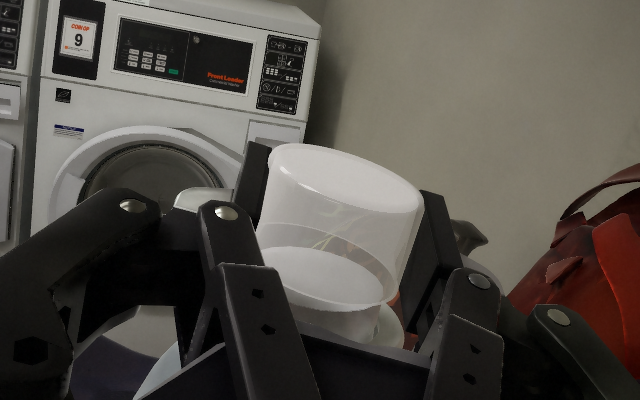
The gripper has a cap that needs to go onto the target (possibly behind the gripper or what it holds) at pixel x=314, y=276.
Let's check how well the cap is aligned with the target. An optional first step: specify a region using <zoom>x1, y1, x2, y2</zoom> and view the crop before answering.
<zoom>190, 120, 460, 390</zoom>
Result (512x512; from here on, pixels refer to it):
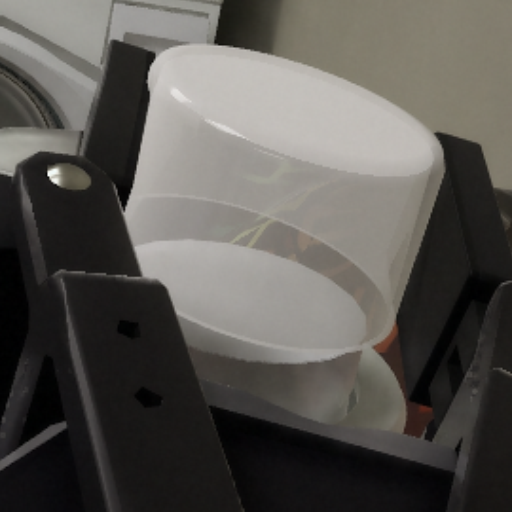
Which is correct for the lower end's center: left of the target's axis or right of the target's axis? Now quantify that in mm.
0 mm
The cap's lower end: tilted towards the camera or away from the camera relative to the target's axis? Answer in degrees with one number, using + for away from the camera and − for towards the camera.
0
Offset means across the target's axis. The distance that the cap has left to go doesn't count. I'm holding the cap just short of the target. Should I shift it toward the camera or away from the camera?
I should shift it away from the camera.
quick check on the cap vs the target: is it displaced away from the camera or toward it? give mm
toward the camera, 4 mm
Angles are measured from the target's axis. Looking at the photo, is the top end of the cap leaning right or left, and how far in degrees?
Right, 6°
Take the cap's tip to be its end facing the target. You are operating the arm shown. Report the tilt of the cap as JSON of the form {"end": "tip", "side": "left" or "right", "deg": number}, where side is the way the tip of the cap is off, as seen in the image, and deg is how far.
{"end": "tip", "side": "left", "deg": 6}
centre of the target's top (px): [236, 295]
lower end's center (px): [245, 267]
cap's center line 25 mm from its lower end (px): [299, 111]
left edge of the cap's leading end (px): [94, 218]
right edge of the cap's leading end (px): [396, 316]
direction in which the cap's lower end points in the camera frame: [-0.30, 0.90, 0.32]
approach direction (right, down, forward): [-0.20, 0.93, 0.31]
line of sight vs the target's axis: 66 degrees
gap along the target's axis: 6 mm
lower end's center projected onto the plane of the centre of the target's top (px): [236, 307]
